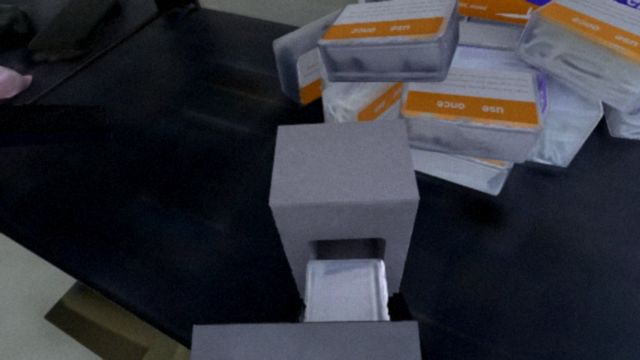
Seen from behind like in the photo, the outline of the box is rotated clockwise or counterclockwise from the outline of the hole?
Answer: counterclockwise

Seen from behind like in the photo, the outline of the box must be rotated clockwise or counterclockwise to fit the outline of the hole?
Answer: clockwise

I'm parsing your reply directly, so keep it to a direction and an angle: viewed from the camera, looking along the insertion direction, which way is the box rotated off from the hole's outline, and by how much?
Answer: counterclockwise 1.6°

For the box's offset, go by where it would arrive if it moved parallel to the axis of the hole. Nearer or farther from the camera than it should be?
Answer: nearer

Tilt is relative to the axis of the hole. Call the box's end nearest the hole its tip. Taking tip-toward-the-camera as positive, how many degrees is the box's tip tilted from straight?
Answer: -3.3 degrees
